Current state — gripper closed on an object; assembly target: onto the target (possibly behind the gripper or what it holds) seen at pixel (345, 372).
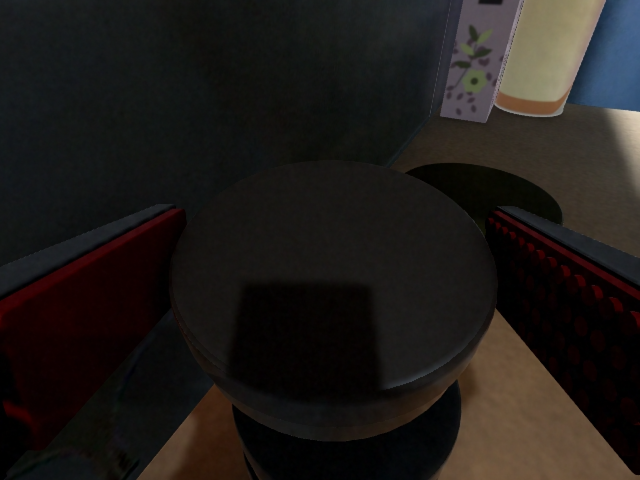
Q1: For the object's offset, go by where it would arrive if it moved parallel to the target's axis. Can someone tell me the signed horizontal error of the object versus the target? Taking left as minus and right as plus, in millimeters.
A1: -6 mm
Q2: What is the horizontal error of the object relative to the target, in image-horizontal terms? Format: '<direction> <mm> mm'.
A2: left 6 mm
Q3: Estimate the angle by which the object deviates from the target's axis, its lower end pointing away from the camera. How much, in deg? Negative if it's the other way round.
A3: +7
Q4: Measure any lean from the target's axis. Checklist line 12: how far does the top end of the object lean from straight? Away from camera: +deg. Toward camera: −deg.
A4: -7°
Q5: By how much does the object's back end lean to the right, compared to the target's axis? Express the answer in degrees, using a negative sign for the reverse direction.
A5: 0
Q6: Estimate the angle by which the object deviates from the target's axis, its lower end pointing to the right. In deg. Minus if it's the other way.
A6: 0
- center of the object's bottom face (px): (330, 302)
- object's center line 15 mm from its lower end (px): (331, 268)
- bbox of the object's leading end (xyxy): [197, 219, 464, 443]
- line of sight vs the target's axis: 34 degrees
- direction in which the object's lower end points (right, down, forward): [0.01, 0.72, 0.69]
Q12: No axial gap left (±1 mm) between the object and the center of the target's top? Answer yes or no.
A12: no
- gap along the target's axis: 34 mm
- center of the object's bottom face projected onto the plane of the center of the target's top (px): (327, 371)
